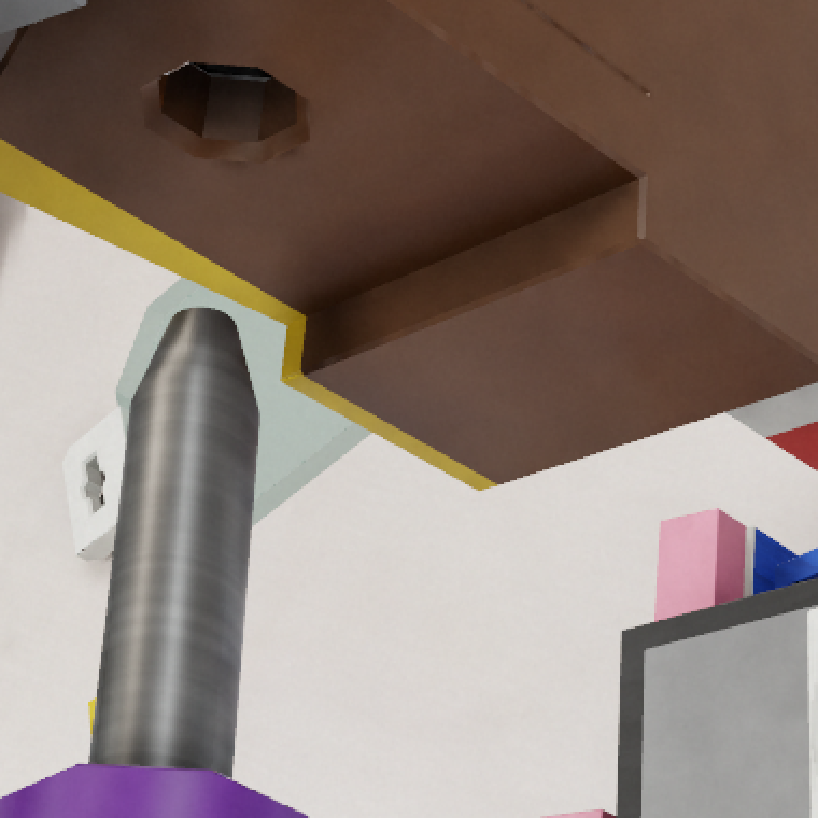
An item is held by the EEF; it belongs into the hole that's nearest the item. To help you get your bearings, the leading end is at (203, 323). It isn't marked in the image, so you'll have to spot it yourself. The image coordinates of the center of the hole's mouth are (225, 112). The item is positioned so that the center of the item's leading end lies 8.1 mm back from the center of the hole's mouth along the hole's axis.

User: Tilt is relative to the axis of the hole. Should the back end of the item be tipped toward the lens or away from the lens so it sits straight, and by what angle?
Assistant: Away from the lens, 7°
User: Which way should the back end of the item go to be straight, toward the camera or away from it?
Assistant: Away from the camera, by 7°.
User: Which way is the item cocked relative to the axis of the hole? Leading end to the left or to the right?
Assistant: left
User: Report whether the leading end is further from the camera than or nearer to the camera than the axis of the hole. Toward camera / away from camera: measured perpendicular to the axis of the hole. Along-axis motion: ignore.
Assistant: further
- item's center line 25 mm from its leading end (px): (163, 736)
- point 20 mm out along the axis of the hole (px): (179, 445)
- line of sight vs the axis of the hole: 56 degrees
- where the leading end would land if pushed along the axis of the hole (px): (220, 199)
